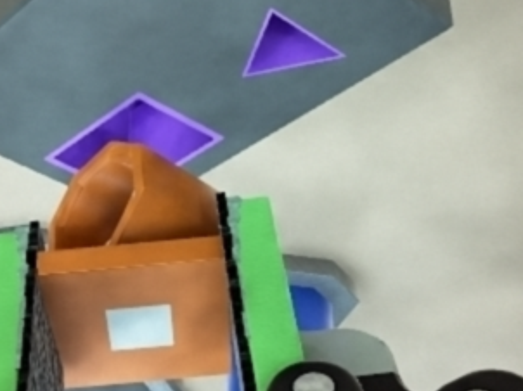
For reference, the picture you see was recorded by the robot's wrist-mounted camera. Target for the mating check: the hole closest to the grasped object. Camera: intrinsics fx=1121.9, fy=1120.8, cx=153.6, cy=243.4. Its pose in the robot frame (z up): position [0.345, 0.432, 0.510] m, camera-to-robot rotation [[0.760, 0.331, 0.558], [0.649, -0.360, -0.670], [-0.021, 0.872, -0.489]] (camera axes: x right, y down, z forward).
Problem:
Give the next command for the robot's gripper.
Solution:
Swing the grasped object's back end 4° left and 15° away from the camera, pivoting on its leading end. Move the grasped object 9 mm away from the camera. Then slide it straight in.
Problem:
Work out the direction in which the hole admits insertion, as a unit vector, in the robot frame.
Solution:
[0.00, 0.00, -1.00]
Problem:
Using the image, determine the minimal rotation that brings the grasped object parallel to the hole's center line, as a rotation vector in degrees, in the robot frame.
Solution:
[14, 6, 0]
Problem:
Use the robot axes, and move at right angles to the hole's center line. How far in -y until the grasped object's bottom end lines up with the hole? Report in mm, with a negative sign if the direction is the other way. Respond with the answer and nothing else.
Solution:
7
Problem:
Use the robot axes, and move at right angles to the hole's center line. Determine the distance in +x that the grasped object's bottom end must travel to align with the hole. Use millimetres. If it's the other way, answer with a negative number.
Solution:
5
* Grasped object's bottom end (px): [131, 181]
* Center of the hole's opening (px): [132, 148]
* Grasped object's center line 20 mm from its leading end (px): [136, 264]
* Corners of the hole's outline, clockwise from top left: [52, 158], [138, 98], [214, 138], [127, 192]
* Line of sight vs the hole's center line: 56°
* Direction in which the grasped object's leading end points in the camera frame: [-0.06, -0.72, 0.69]
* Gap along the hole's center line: 13 mm
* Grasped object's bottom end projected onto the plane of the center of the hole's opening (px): [133, 121]
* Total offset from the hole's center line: 9 mm
